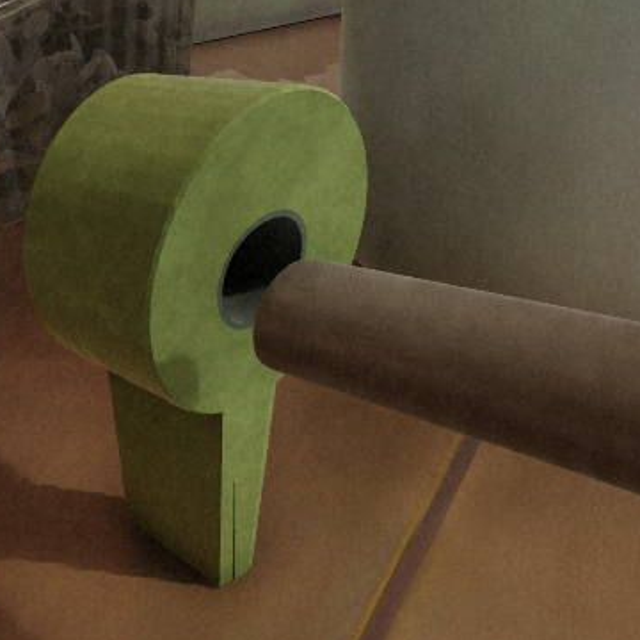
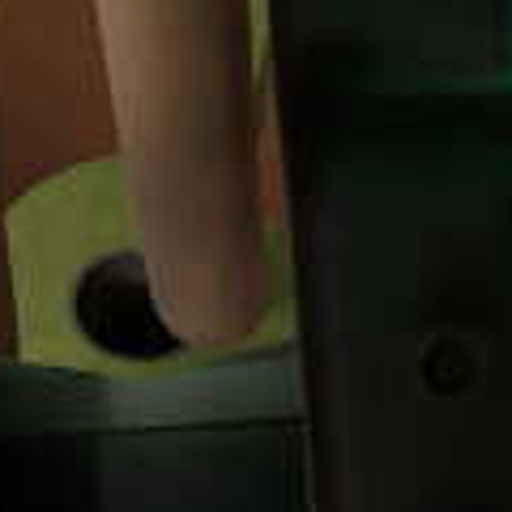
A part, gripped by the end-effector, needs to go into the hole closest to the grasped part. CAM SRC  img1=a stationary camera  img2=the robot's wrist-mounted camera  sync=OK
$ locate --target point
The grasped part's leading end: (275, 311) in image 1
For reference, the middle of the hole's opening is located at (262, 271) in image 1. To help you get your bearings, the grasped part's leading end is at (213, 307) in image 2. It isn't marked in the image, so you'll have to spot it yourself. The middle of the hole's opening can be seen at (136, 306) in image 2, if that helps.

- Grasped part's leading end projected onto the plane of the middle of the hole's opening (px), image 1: (208, 287)
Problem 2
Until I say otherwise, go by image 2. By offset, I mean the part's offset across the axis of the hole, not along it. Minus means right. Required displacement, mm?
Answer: 8.3 mm
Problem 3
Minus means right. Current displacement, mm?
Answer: -8.3 mm
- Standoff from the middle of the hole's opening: 10.4 mm
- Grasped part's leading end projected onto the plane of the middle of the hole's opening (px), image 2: (211, 340)
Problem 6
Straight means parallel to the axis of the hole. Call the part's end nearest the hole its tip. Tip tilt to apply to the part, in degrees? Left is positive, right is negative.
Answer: +4°
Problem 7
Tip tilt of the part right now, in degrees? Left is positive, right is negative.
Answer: -4°
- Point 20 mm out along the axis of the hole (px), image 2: (133, 237)
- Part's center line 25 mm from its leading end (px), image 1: (513, 373)
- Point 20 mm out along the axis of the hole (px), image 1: (406, 315)
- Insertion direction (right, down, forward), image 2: [-0.01, 0.47, 0.88]
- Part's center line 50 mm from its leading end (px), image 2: (179, 113)
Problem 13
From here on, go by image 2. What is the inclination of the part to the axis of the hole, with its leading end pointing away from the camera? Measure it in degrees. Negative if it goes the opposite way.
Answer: 0
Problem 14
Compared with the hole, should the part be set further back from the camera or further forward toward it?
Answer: Further back
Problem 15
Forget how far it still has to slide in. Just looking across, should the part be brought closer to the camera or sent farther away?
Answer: farther away
